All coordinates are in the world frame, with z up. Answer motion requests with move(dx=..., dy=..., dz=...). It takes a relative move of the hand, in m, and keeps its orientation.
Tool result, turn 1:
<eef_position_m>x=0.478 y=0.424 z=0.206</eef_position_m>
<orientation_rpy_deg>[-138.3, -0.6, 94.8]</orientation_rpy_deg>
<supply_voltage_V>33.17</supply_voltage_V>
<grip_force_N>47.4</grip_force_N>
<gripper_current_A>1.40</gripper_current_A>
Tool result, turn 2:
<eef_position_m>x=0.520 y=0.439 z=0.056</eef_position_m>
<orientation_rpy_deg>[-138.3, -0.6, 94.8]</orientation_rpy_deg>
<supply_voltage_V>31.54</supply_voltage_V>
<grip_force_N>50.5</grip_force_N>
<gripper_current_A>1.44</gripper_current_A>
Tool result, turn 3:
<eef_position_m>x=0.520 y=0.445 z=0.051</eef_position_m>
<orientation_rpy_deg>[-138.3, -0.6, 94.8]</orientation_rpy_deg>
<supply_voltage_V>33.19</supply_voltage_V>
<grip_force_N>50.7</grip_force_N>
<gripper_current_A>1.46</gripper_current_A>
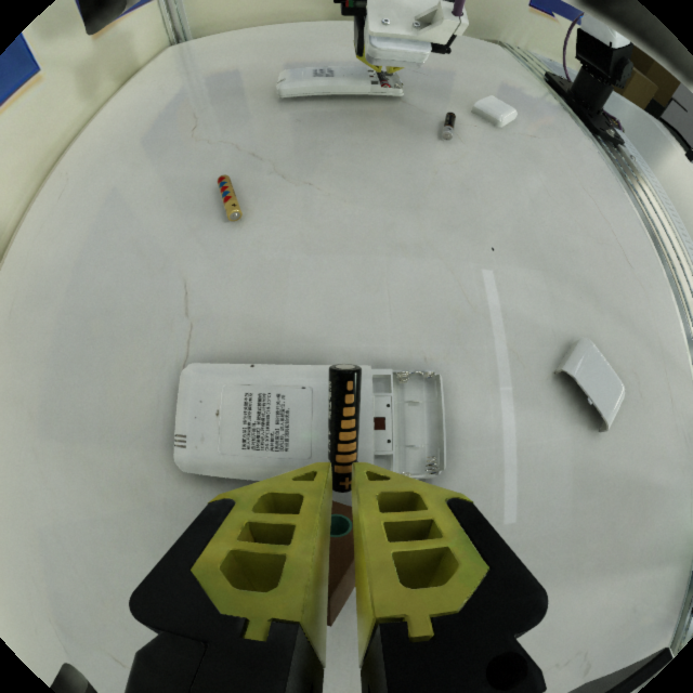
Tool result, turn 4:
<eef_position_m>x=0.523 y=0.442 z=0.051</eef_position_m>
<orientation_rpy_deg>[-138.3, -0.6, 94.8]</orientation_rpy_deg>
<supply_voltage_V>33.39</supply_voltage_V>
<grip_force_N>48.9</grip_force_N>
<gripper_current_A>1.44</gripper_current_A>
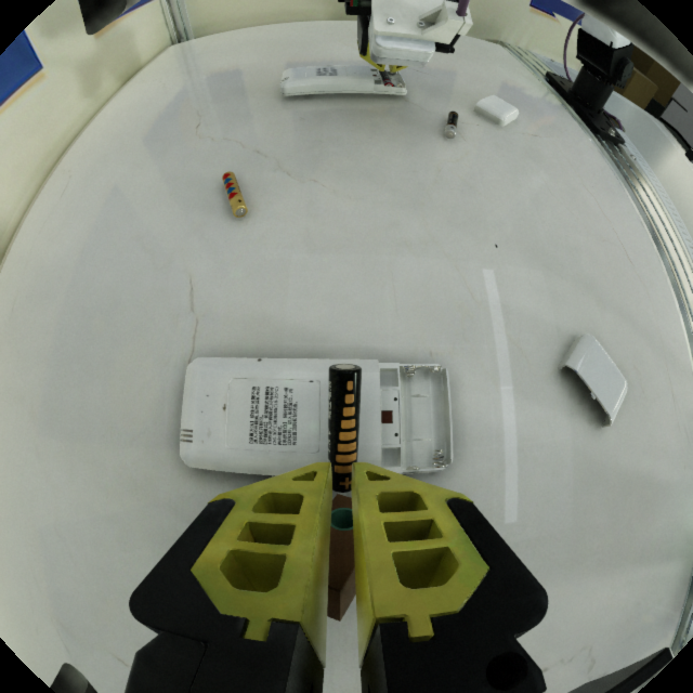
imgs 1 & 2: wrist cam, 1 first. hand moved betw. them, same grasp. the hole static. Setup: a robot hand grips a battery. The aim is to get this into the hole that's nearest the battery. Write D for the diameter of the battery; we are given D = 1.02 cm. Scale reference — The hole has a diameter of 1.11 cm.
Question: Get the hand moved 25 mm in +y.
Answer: move(dx=0.000, dy=0.025, dz=0.000)
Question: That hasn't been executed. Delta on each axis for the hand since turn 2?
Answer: x=0.003 y=0.003 z=-0.005
